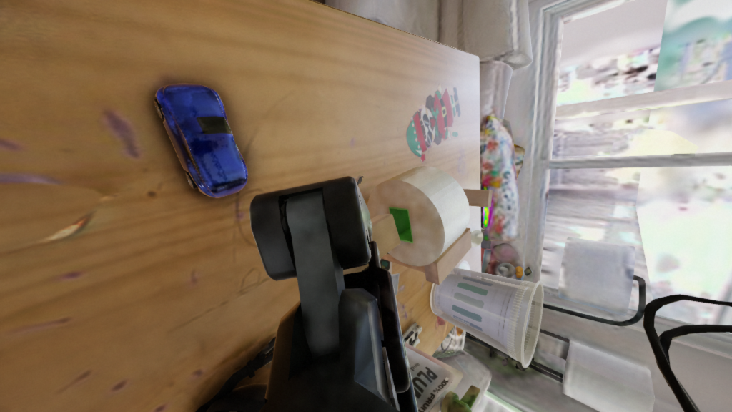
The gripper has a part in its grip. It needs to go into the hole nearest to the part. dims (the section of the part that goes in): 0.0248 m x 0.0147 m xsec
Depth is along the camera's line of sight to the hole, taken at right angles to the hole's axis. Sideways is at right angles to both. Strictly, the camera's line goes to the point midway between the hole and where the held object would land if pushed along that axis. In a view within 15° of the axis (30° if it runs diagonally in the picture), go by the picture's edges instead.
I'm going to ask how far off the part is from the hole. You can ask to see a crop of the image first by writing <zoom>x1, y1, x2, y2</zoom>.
<zoom>340, 170, 440, 270</zoom>
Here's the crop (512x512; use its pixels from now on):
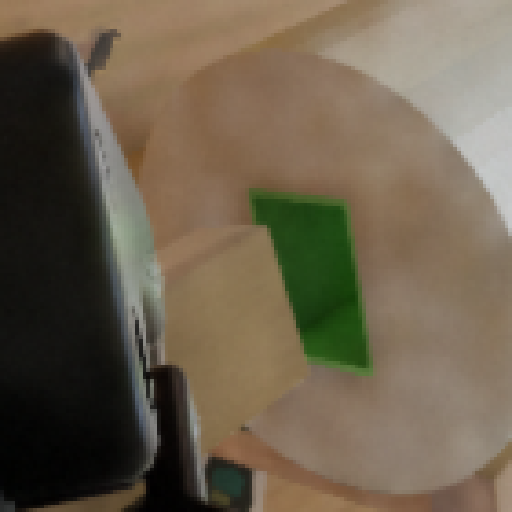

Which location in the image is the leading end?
(255, 299)

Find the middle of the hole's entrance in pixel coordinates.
(310, 281)

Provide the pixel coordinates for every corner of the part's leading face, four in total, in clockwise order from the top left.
(199, 226), (268, 223), (312, 375), (242, 369)

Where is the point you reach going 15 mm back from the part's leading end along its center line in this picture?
(192, 341)

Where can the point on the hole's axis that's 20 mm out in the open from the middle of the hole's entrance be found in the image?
(236, 332)

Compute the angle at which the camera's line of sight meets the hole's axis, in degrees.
45.5°

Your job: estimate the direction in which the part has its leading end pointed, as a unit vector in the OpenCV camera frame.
[0.68, -0.35, 0.64]

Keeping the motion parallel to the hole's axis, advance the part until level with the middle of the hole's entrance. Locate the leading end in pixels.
(330, 249)

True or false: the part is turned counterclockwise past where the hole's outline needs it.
True

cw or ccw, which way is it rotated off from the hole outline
ccw

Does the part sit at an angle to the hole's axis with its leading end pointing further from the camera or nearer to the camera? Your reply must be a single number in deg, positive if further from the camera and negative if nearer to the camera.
0.2

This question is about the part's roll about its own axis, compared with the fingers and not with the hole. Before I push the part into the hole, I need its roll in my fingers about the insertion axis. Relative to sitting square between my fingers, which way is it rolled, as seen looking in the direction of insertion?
Counterclockwise

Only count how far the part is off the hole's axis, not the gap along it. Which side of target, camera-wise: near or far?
Near.

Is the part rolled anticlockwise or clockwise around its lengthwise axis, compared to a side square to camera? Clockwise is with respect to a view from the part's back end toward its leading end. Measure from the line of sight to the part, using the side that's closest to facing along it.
clockwise

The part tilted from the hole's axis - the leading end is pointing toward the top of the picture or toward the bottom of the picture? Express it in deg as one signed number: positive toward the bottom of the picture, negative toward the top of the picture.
0.0

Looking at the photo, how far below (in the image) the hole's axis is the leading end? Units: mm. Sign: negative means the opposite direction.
-3

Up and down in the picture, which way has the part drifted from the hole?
Up

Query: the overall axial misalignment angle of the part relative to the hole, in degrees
0.2°
